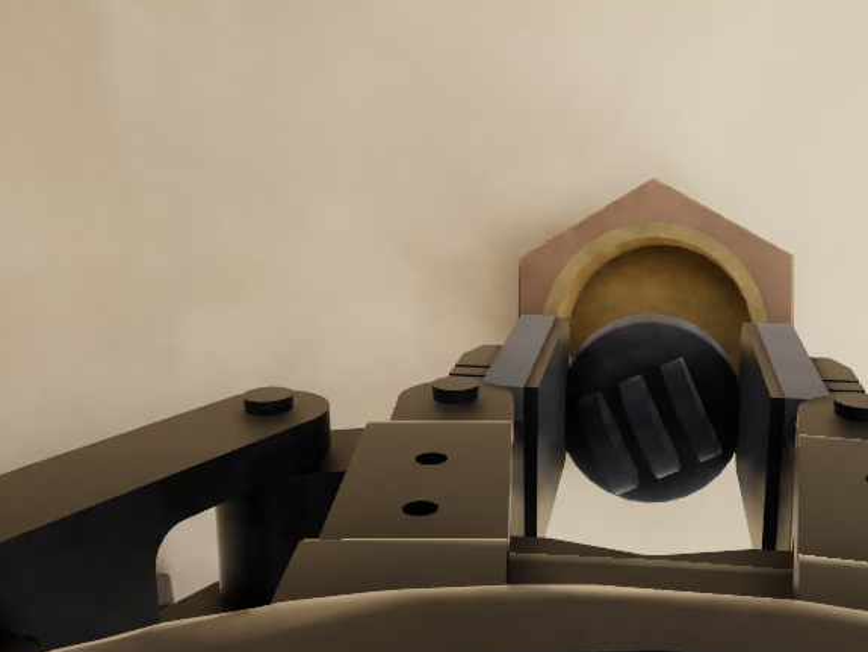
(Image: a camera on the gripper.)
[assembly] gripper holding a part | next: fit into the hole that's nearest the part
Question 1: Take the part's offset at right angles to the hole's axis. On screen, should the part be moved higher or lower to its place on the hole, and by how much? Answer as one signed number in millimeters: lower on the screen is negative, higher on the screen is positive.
+9.8 mm
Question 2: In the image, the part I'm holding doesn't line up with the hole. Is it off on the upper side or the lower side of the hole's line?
lower
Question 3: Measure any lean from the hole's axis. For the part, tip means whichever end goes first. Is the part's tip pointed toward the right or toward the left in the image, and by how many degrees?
Toward the left, 5°
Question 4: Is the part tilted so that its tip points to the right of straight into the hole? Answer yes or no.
no
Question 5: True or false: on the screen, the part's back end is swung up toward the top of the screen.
False
